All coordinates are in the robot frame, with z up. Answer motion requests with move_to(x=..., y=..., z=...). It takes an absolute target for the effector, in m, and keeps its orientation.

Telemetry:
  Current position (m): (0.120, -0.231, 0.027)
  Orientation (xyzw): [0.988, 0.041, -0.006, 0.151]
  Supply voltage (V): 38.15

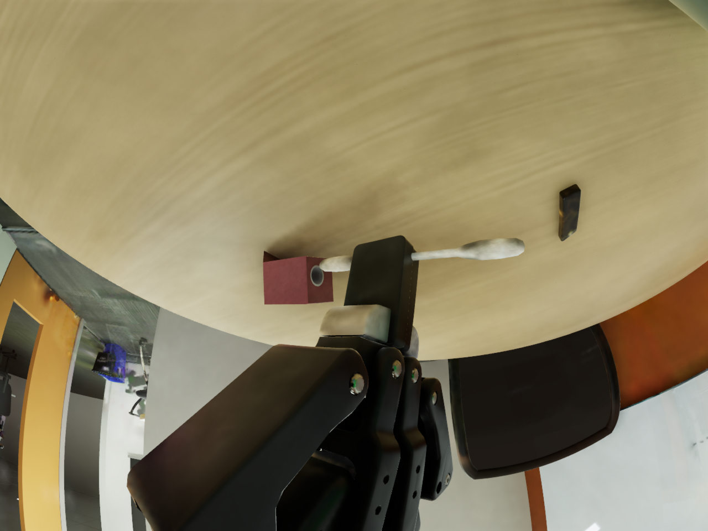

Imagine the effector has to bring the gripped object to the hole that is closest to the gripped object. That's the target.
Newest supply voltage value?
38.15 V
